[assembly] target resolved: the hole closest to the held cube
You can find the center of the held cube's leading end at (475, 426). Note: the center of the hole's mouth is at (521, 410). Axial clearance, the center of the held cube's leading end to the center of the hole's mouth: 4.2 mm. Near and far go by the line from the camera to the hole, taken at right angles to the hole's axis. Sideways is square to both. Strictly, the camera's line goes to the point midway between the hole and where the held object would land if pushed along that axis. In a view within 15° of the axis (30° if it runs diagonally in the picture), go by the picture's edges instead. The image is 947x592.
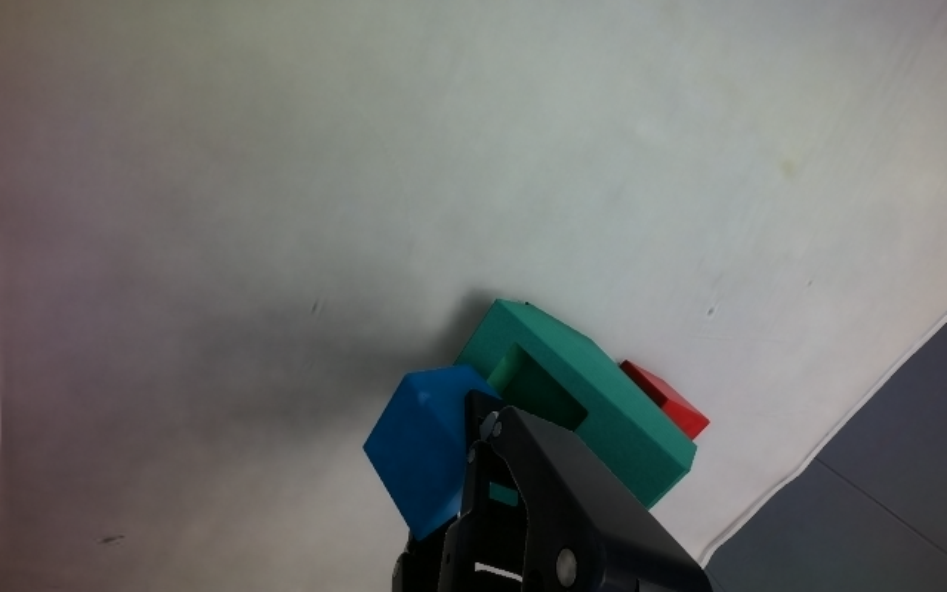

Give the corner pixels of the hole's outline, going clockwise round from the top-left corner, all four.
(514, 340), (590, 413), (527, 485), (467, 407)
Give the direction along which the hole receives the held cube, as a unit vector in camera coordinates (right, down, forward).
[0.61, 0.13, 0.78]
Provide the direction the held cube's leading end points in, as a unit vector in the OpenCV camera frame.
[0.58, 0.08, 0.81]
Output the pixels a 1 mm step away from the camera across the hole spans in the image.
1.6
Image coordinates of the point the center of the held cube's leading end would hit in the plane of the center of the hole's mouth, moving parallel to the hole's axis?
(480, 425)
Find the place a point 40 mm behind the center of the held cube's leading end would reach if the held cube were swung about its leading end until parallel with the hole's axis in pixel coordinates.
(423, 442)
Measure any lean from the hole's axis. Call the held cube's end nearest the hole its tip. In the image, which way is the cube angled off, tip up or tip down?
Tip up
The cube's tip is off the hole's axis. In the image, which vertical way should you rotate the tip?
Down
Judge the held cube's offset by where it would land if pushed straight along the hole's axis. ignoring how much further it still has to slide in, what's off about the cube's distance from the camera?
it's too far
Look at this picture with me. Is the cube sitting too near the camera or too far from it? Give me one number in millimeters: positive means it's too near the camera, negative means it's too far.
-28.9 mm
